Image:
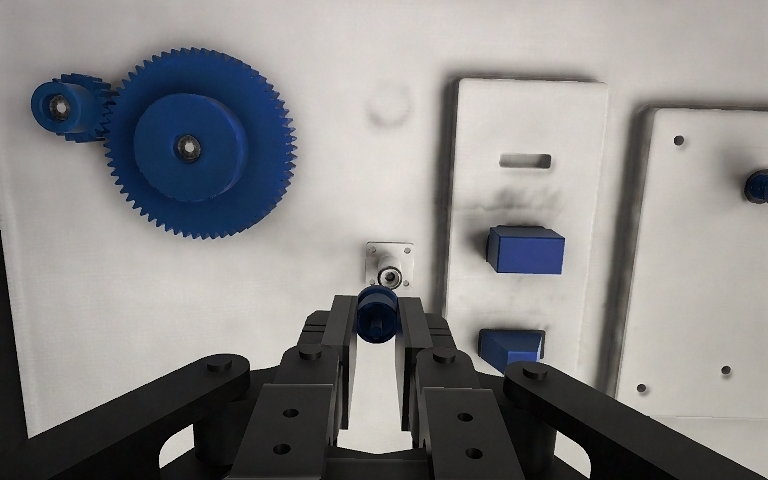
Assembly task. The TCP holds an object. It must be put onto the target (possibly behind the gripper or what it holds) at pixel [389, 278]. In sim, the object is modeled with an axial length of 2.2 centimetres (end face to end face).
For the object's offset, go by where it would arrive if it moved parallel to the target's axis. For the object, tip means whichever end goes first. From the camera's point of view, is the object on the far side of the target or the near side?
The far side
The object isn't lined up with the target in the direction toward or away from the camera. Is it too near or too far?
Too far
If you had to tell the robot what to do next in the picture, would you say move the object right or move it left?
I'd say move it right.
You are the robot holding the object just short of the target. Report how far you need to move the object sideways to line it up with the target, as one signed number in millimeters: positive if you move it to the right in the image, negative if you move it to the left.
+4 mm
